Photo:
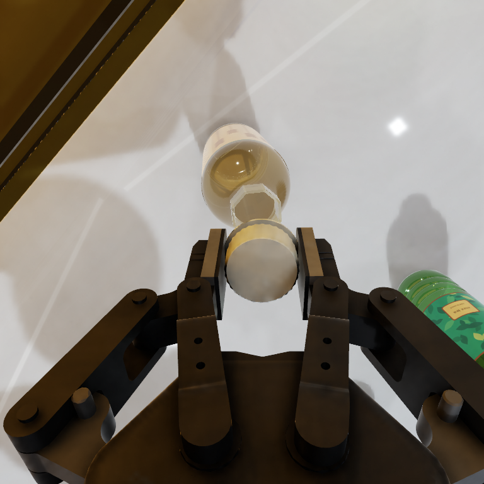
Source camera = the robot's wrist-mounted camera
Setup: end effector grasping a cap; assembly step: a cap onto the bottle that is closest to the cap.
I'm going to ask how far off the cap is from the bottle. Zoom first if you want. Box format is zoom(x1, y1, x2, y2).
zoom(180, 160, 340, 320)
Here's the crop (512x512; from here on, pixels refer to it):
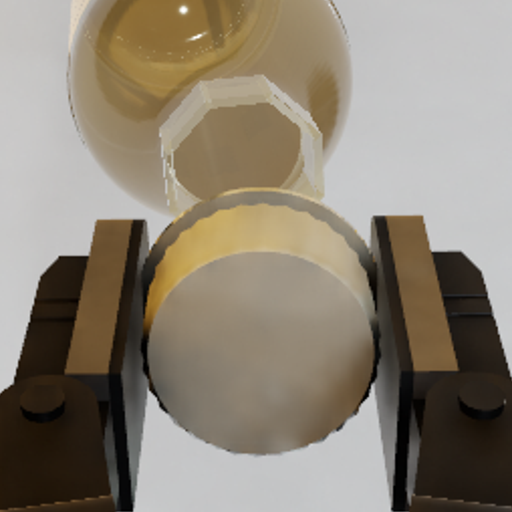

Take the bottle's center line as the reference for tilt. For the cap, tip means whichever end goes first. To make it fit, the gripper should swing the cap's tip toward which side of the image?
Left

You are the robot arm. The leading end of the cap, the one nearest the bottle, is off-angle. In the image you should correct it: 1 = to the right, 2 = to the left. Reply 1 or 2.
2

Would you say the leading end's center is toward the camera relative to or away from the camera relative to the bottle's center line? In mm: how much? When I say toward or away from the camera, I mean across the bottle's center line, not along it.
Away, 7 mm

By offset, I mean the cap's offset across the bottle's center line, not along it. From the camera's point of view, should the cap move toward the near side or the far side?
Toward the near side.
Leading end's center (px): [259, 302]
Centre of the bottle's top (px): [244, 173]
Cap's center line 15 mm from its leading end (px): [260, 352]
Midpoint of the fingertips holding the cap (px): [259, 297]
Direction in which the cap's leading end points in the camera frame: [0.04, -0.38, 0.92]
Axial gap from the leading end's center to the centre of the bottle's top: 32 mm
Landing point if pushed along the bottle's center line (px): [235, 223]
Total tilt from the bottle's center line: 7°
